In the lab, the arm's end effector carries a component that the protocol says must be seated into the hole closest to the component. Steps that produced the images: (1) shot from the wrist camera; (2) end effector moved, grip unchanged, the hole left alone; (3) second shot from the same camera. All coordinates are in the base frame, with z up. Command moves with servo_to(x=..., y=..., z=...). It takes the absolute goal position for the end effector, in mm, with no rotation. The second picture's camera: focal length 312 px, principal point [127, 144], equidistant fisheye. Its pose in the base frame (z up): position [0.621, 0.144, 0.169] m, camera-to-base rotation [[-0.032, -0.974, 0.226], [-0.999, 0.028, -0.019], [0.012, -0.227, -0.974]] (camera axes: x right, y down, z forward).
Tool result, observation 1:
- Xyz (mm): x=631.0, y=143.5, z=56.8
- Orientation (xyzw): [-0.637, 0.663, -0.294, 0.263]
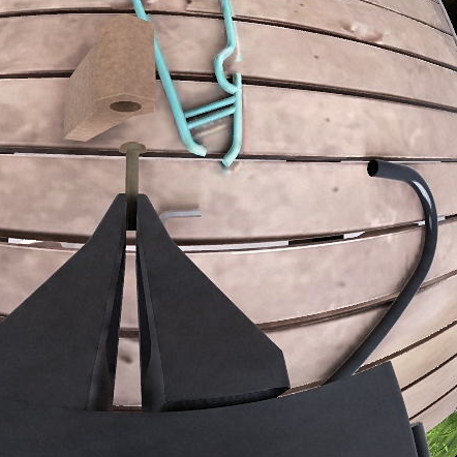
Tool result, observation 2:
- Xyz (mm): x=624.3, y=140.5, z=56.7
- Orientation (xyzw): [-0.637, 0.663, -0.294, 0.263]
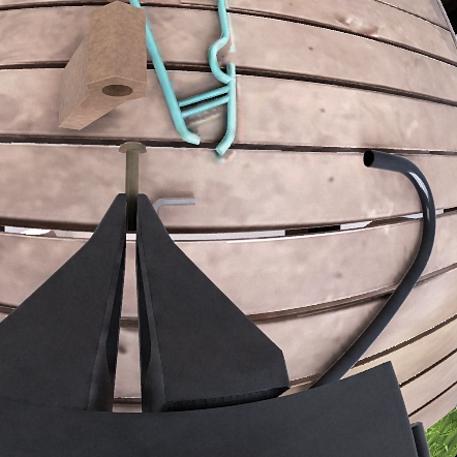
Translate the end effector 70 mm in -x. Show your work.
Now at x=624.3, y=140.5, z=56.7
Move by x=-70.0, y=0.0, z=0.0
x: 624.3 - 70.0 = 554.3
y: 140.5 + 0.0 = 140.5
z: 56.7 + 0.0 = 56.7
So: servo_to(x=554.3, y=140.5, z=56.7)
